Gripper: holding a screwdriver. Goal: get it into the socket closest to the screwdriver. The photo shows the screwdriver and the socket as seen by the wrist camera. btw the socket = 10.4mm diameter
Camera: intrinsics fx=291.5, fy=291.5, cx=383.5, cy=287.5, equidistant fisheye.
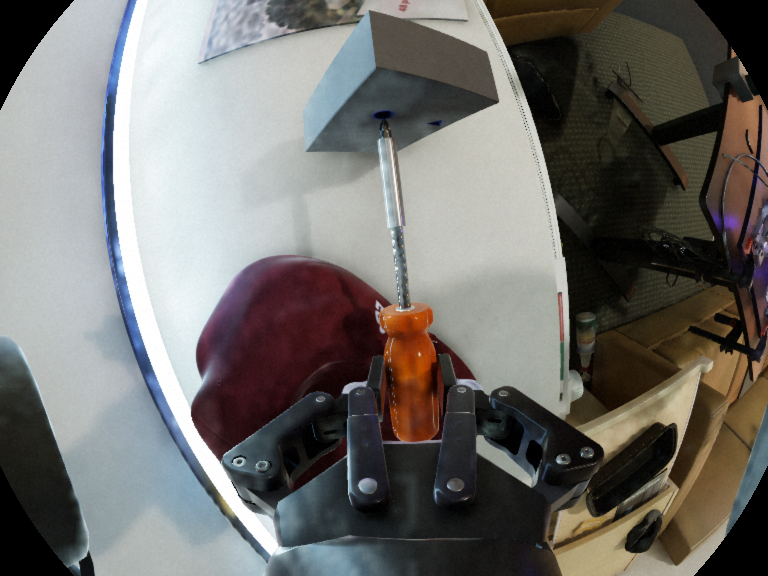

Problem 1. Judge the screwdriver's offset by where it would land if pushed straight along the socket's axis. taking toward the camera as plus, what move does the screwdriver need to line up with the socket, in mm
+2.5 mm
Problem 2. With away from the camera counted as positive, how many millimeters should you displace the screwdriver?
-2.5 mm
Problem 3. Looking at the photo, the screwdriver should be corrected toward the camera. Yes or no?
Yes
